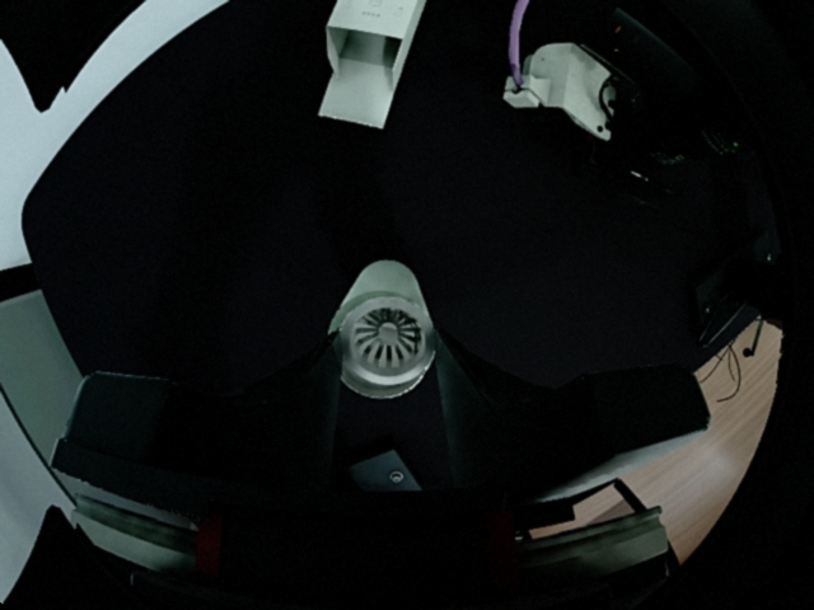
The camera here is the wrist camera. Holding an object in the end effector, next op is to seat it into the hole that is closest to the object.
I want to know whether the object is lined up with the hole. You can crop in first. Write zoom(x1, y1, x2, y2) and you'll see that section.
zoom(270, 190, 550, 470)
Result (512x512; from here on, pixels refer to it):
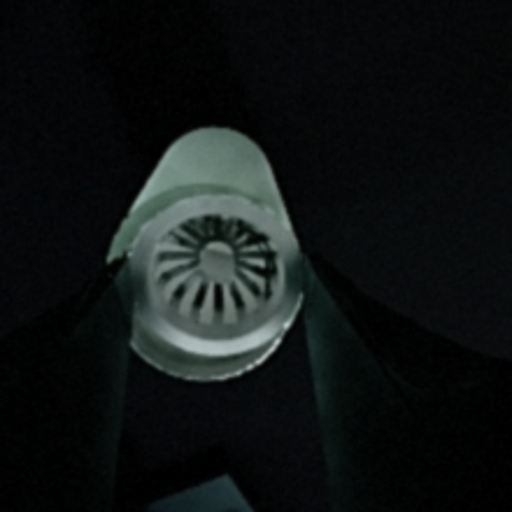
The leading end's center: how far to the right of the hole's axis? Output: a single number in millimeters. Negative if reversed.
3.1
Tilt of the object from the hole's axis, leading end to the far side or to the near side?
near side
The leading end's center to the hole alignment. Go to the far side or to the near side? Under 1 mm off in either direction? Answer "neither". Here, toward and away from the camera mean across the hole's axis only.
far side
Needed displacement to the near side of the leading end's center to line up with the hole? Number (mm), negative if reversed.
-15.7
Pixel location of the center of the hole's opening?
(202, 302)
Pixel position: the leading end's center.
(217, 253)
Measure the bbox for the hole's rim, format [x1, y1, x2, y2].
[117, 219, 287, 376]
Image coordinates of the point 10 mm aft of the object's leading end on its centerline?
(216, 268)
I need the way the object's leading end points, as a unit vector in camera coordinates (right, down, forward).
[-0.03, -0.31, 0.95]
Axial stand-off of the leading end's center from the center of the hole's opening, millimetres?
3.5 mm
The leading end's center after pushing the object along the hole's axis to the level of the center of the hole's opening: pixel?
(217, 249)
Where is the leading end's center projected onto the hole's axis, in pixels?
(201, 307)
